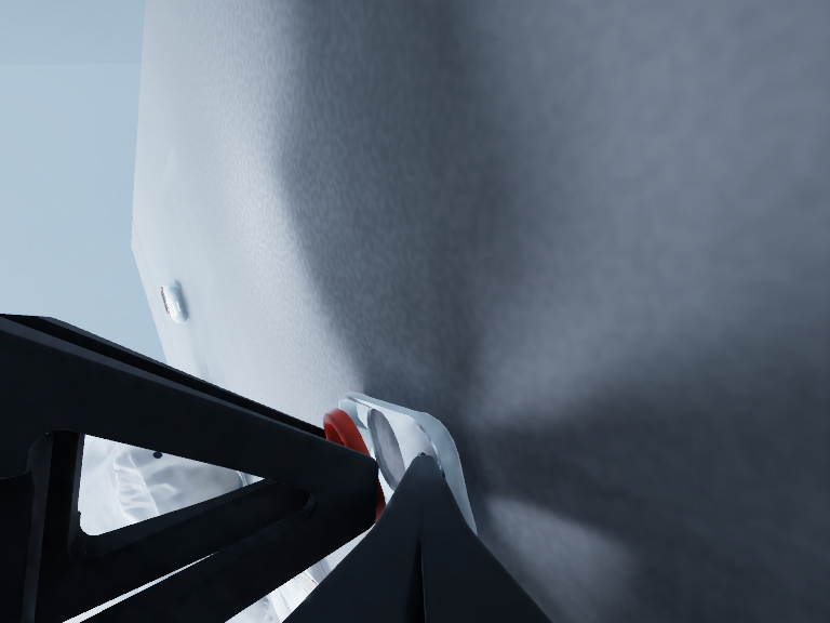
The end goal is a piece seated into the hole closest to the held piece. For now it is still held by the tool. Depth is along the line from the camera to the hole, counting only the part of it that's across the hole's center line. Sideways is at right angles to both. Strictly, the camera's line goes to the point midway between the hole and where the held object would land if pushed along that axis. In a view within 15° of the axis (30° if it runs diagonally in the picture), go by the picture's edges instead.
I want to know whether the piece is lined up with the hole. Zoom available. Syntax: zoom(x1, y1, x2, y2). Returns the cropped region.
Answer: zoom(250, 300, 570, 620)
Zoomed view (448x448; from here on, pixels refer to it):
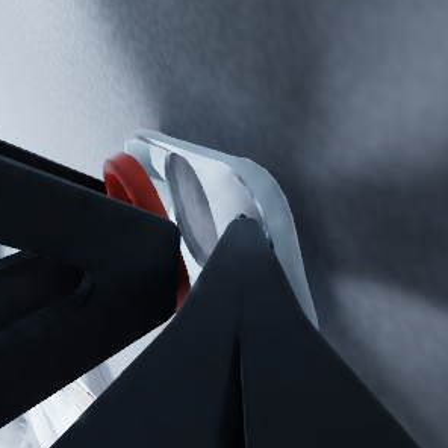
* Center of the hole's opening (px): (200, 240)
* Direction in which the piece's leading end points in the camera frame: [0.84, -0.33, 0.43]
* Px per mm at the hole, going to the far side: 2.0
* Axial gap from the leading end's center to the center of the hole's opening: 0.0064 m
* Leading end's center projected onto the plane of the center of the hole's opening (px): (187, 211)
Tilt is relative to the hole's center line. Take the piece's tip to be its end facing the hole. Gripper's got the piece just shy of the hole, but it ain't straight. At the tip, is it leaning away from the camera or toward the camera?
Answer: Toward
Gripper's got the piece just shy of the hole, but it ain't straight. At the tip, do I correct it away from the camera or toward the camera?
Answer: Away
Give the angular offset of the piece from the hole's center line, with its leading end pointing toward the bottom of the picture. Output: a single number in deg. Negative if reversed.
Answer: -2.1
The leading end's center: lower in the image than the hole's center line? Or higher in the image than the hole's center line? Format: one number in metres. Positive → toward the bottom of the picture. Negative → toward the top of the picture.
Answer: -0.0055
